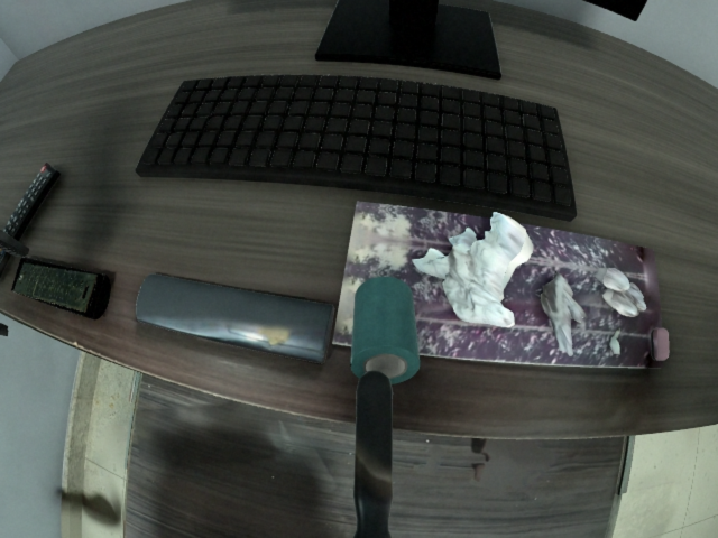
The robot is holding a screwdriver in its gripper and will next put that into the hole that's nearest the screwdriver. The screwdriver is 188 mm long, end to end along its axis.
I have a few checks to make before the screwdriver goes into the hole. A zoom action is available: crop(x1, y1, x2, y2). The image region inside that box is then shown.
crop(280, 310, 450, 480)
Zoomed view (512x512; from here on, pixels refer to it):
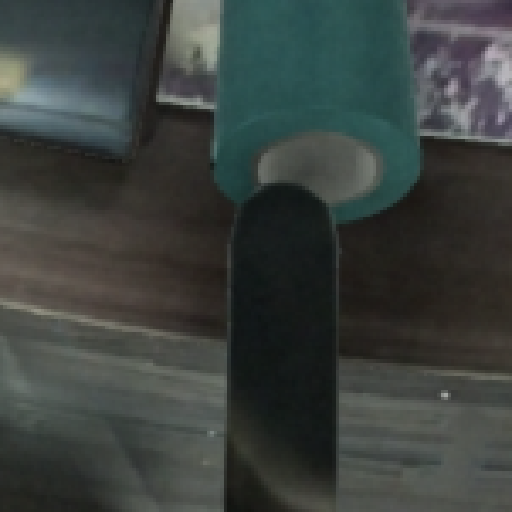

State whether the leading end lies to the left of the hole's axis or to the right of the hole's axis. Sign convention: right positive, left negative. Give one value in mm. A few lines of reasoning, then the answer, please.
Leading end at [284, 185], hole at [316, 171]
Gap along the axis ≈ 3.2 mm
Pushed straight in, it lands at [284, 170]
Its miss has a component of 32.5 px left
Scale that way ≈ 5.77 px/mm
Offset = 32.5 / 5.77 = 5.6 mm
Final answer: -5.6

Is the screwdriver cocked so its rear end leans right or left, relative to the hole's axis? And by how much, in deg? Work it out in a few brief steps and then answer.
Leading end at [284, 185]
50 mm back along its center line: [281, 476]
If it were straight, that would be at [281, 460]
The difference has a component of 1.1 px left
At about 6.63 px/mm, that's 1.1 / 6.63 = 0.2 mm
Its rear end leans asin(0.2 / 50) = 0° that way
Final answer: 0°

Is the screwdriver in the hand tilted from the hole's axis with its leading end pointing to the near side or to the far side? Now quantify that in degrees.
near side, 15°

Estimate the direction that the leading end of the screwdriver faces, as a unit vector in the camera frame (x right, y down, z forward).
[0.02, -0.82, 0.58]

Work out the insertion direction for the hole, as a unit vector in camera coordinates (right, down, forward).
[0.03, -0.64, 0.77]

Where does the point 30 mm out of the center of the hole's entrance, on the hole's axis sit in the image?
[319, 324]

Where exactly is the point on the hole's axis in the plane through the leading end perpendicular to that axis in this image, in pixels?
[317, 186]
